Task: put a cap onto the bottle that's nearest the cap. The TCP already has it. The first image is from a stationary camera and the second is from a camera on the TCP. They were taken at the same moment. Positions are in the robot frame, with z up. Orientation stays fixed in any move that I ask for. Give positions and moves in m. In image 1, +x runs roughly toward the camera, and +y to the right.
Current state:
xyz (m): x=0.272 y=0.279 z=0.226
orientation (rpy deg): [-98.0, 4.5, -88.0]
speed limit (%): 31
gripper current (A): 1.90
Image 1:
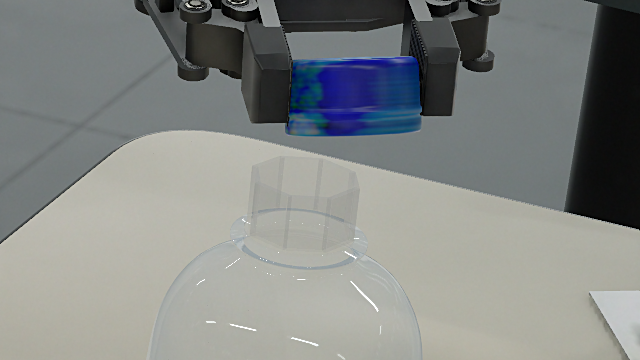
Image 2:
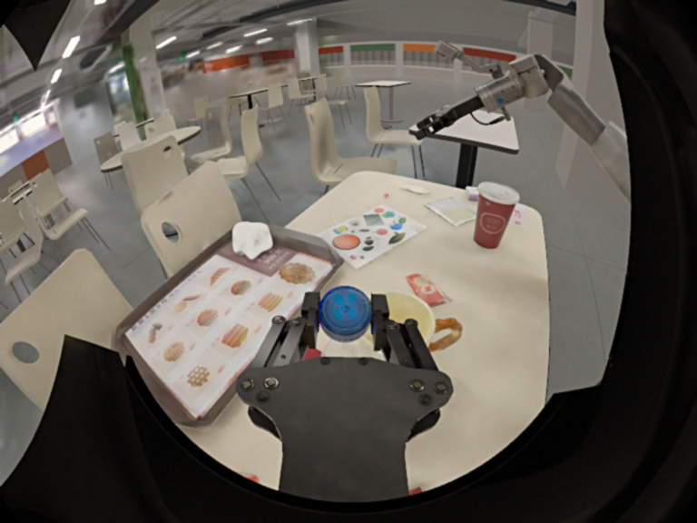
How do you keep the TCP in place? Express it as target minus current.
x=0.000 y=0.000 z=0.000
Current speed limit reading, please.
31%
